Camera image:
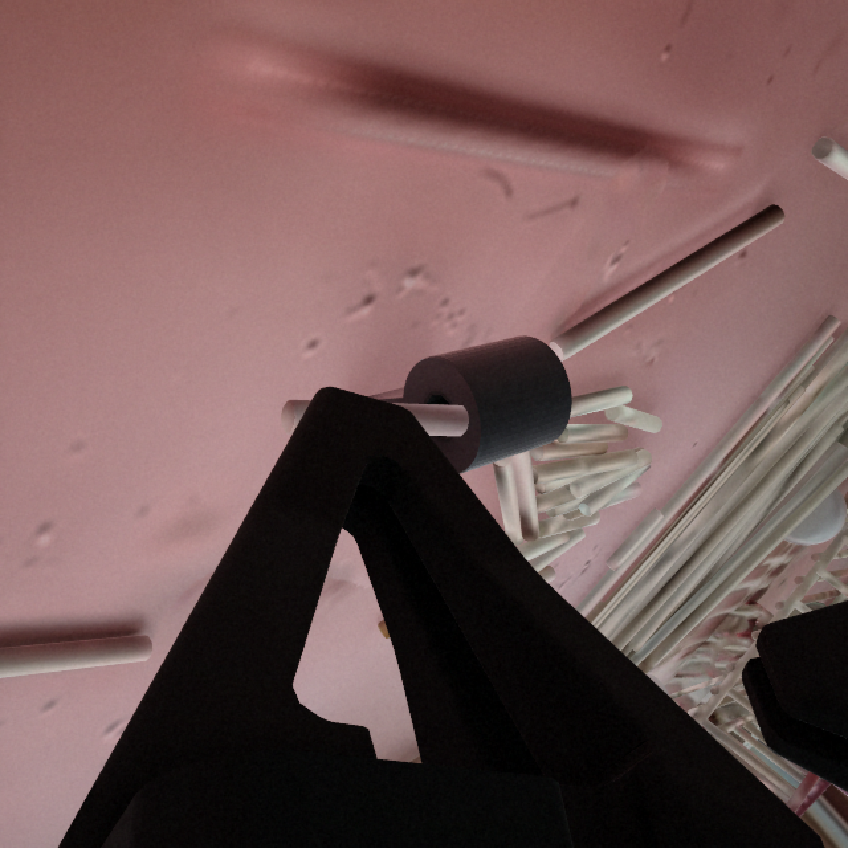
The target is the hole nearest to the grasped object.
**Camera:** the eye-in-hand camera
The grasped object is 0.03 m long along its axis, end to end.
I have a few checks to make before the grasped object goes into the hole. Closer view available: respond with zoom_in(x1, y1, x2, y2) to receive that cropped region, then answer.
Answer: zoom_in(390, 330, 540, 480)
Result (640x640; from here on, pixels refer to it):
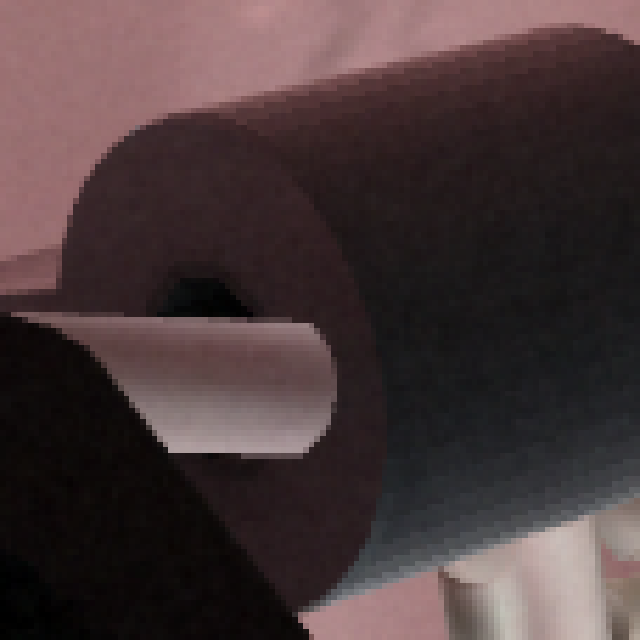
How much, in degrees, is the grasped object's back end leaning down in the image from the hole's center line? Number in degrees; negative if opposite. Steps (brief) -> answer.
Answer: Leading end at (302, 388)
10 mm back along its center line: (82, 383)
If it were straight, that would be at (94, 450)
The difference has a component of 68.0 px up in the image
At about 28.16 px/mm, that's 68.0 / 28.16 = 2.4 mm
Its back end leans asin(2.4 / 10) = 14° that way, so its leading end points down in the image
So: -14
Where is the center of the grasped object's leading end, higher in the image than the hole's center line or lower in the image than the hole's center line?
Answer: Lower
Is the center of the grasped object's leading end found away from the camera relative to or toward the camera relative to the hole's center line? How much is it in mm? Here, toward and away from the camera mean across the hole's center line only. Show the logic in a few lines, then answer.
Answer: Leading end at (302, 388), hole at (213, 371)
Gap along the axis ≈ 2.0 mm
Pushed straight in, it lands at (342, 376)
Its miss has a component of 122.3 px toward the camera
Scale that way ≈ 16.25 px/mm
Offset = 122.3 / 16.25 = 7.5 mm
So: Toward, 7.5 mm
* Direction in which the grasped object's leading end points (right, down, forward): [0.81, 0.02, 0.58]
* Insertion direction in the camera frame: [0.77, -0.22, 0.60]
